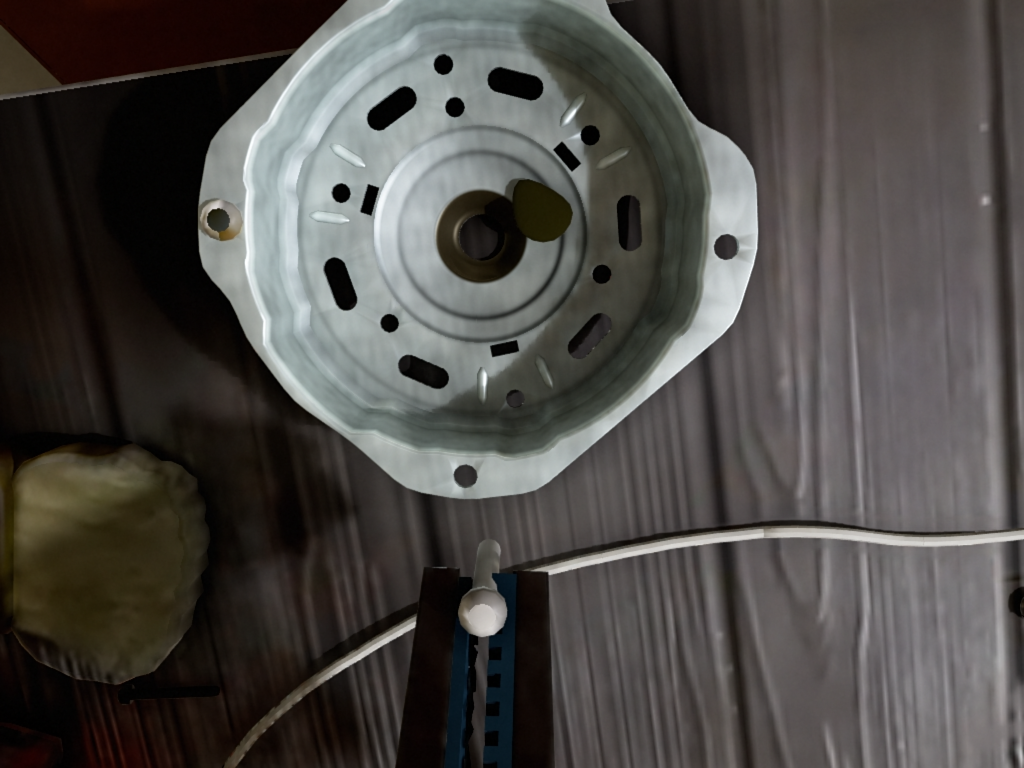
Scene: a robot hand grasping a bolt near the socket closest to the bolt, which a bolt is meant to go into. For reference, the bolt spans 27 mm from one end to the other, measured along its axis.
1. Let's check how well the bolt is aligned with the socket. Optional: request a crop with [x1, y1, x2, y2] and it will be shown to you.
[370, 430, 580, 640]
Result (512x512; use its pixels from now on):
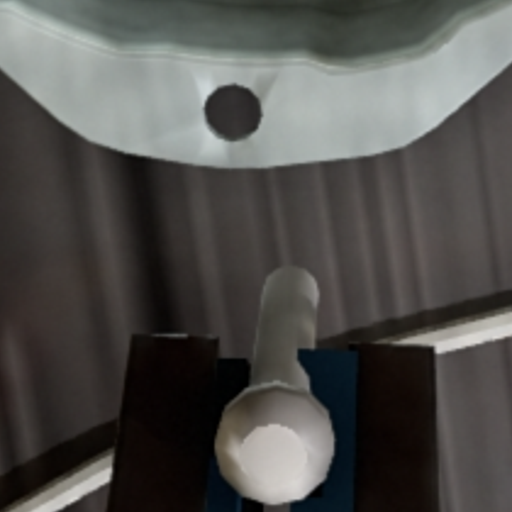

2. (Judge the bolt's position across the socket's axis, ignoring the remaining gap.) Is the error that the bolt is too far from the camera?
Yes

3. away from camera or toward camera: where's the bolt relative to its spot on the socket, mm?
away from camera, 10 mm

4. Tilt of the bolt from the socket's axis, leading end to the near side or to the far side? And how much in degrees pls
0°

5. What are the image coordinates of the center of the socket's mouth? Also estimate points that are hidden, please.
(232, 113)

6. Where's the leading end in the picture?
(290, 289)

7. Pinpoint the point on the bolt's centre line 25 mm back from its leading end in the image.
(275, 438)

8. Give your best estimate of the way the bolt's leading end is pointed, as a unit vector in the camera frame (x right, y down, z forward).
[0.01, -0.16, 0.99]

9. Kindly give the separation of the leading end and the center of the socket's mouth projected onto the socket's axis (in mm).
9 mm

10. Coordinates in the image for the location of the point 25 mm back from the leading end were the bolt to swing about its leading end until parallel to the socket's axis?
(279, 440)

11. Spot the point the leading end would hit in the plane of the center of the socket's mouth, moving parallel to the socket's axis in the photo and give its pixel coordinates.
(293, 247)
